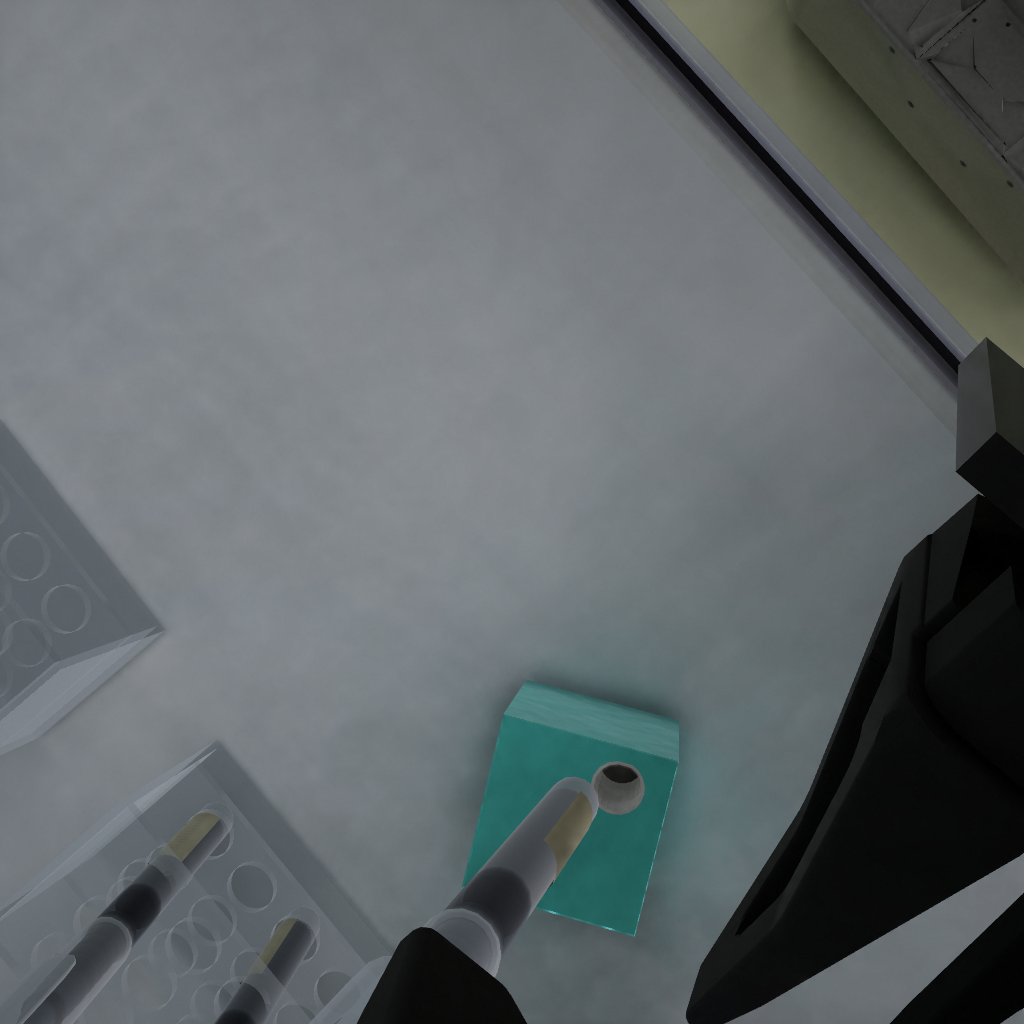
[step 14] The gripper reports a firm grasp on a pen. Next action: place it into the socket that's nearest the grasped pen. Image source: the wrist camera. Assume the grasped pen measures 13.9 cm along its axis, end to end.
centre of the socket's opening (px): (617, 787)
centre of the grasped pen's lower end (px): (576, 798)
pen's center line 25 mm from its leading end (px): (549, 833)
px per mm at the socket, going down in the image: 4.4
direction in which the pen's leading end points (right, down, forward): [0.23, -0.01, 0.97]
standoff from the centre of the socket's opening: 40 mm
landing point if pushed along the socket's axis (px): (591, 748)
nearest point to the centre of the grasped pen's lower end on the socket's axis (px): (606, 843)

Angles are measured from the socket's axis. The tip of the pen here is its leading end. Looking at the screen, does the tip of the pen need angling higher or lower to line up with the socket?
Higher

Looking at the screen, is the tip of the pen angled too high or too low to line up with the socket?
Too low

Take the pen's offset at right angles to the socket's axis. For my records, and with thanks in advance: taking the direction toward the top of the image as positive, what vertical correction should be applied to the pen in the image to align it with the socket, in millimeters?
-9 mm

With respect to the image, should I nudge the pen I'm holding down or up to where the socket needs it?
down

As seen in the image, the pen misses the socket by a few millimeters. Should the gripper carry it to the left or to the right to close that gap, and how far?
To the right, 6 mm
